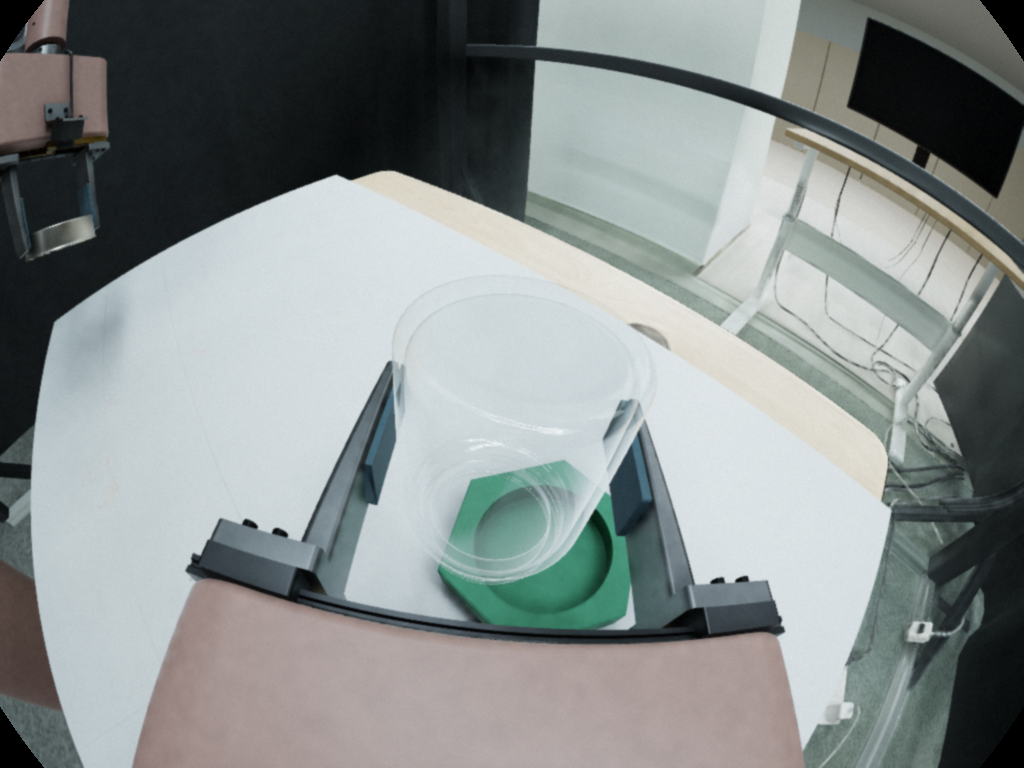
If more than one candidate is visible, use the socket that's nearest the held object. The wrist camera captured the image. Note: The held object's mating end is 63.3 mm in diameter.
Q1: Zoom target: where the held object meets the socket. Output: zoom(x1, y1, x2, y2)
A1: zoom(190, 260, 630, 700)
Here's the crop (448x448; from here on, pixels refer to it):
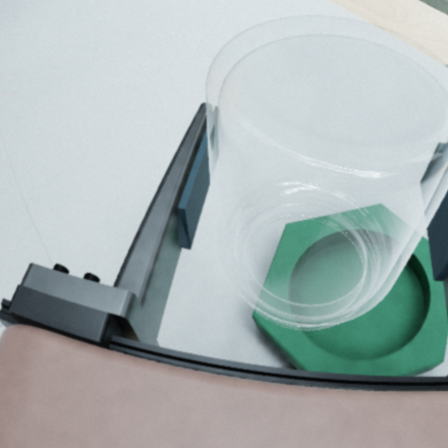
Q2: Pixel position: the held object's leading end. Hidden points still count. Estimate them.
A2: [303, 268]
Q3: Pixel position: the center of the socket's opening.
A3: [360, 290]
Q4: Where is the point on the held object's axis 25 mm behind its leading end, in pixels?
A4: [310, 237]
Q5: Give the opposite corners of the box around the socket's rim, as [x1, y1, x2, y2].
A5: [288, 229, 429, 359]
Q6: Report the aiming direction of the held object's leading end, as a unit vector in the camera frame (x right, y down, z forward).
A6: [-0.16, 0.75, 0.64]
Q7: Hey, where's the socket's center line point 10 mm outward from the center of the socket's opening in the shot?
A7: [362, 282]
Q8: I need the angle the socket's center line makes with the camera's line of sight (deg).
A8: 21
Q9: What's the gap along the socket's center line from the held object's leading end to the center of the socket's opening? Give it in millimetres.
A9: 7.6 mm
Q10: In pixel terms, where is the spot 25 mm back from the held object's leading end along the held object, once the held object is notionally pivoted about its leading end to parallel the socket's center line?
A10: [302, 242]
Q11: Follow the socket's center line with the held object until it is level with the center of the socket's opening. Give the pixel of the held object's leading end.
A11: [303, 274]
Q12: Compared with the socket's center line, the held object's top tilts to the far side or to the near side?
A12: far side
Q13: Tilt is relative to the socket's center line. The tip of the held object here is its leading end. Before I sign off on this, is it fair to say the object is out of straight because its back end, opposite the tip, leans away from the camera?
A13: Yes
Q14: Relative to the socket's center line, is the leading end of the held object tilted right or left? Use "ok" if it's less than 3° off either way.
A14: left
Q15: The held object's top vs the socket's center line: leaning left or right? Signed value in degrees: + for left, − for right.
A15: -6
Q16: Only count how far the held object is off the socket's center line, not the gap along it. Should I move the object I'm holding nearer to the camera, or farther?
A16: I should move it nearer.
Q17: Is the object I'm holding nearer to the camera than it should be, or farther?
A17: It's farther than it should be.
